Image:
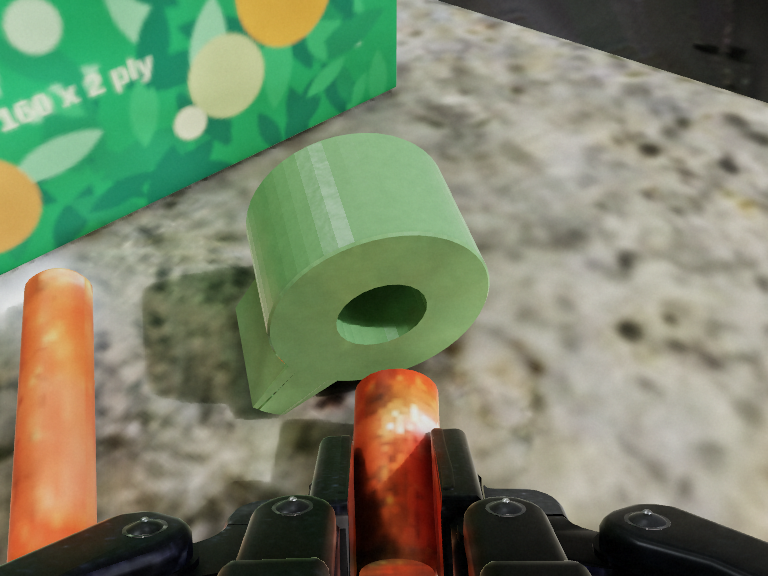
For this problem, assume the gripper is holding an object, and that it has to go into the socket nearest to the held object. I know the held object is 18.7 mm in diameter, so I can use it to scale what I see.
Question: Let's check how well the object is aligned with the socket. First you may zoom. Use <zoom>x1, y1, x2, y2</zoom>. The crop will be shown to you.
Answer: <zoom>250, 136, 690, 576</zoom>
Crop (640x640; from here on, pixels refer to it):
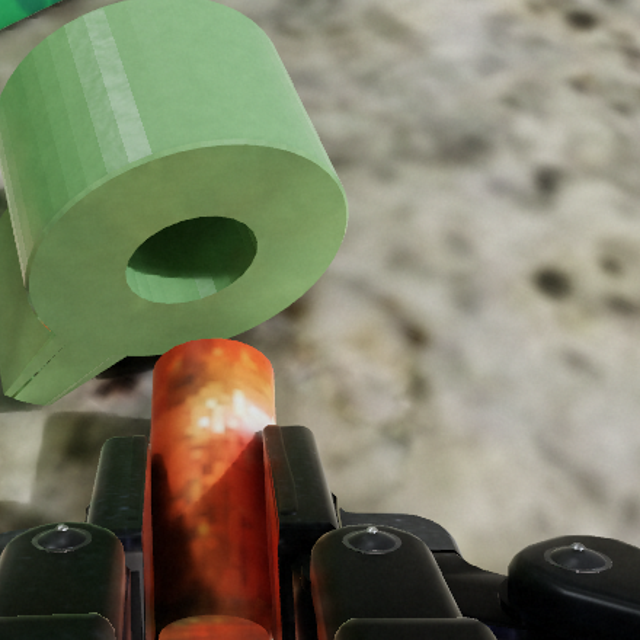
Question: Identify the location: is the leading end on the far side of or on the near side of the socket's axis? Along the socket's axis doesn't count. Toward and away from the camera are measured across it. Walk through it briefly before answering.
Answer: Leading end at (213, 376), socket at (192, 261)
Gap along the axis ≈ 12.7 mm
Pushed straight in, it lands at (191, 310)
Its miss has a component of 45.8 px to the far side
Scale that way ≈ 3.57 px/mm
Offset = 45.8 / 3.57 = 12.8 mm
Answer: Far side
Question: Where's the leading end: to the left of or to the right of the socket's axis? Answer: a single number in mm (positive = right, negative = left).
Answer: -2.5
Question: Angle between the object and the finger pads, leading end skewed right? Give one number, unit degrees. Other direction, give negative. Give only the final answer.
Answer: +1
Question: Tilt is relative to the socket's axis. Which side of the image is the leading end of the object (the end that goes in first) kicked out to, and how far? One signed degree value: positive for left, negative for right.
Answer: -14°
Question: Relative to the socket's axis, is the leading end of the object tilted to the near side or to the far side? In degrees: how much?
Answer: Far side, 9 degrees
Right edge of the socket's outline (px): (257, 240)
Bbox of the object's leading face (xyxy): [152, 338, 273, 410]
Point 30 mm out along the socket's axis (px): (250, 433)
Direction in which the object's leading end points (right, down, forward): [0.01, -0.71, 0.71]
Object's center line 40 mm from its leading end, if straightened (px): (296, 632)
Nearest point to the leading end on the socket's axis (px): (215, 329)
